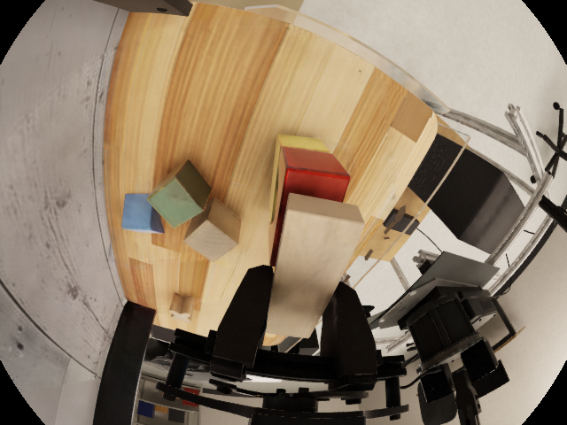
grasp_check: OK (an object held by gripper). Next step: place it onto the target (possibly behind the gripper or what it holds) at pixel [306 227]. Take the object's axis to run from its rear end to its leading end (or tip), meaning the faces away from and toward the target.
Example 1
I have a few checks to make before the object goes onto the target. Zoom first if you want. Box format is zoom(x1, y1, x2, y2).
zoom(240, 130, 460, 350)
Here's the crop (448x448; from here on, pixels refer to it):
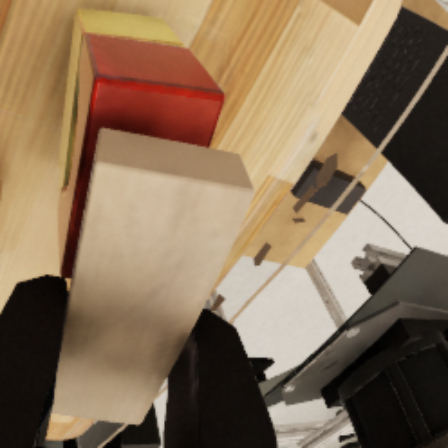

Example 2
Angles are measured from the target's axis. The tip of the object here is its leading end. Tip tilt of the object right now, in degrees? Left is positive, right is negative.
-9°

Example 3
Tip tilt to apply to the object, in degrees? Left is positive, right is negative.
+9°

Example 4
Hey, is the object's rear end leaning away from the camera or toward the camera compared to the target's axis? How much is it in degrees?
6° toward

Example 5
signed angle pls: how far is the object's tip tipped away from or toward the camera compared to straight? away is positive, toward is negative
+6°

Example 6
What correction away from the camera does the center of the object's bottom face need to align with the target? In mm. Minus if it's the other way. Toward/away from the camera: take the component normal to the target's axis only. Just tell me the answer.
-20.5
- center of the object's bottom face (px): [126, 294]
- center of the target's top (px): [134, 199]
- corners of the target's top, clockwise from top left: [94, 75], [229, 94], [161, 283], [58, 280]
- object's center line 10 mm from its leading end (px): [125, 324]
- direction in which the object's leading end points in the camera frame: [0.09, -0.51, 0.85]
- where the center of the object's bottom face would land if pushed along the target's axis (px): [120, 261]
